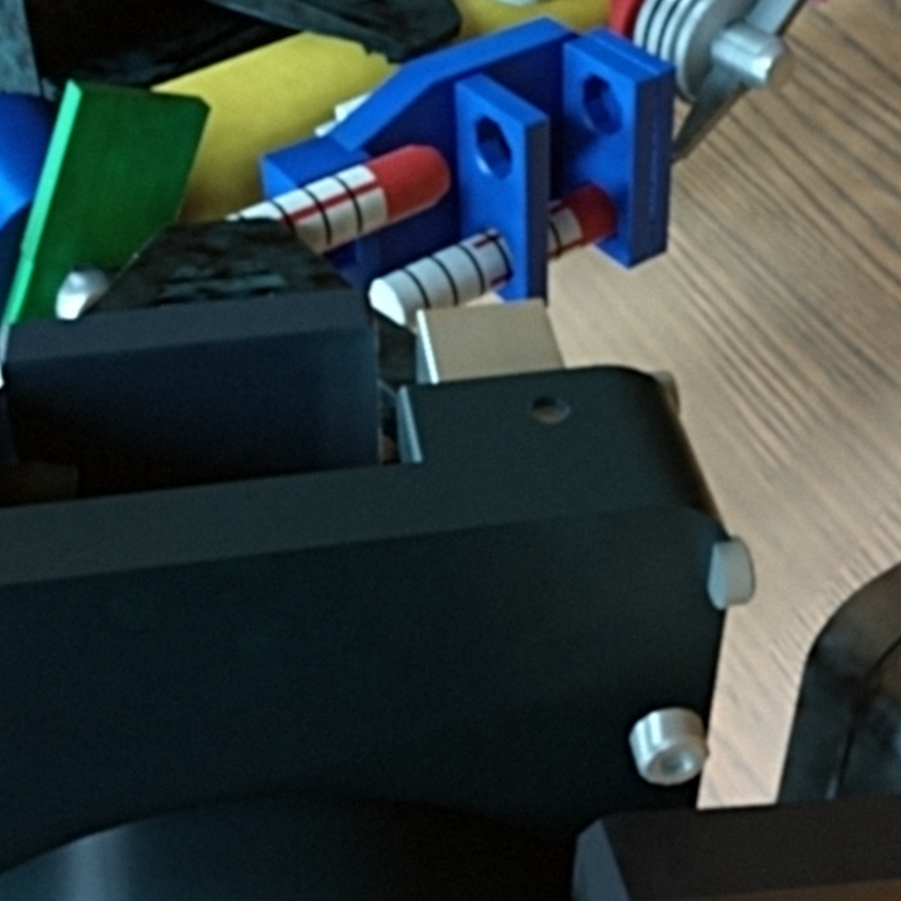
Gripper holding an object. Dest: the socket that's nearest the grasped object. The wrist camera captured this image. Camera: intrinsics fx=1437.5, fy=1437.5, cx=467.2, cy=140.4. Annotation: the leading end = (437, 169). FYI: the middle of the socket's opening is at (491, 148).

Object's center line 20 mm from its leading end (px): (320, 216)
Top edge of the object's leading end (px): (426, 144)
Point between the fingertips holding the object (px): (223, 252)
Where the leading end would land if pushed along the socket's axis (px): (500, 143)

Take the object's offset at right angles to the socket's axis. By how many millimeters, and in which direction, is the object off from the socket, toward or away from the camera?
3.0 mm toward the camera
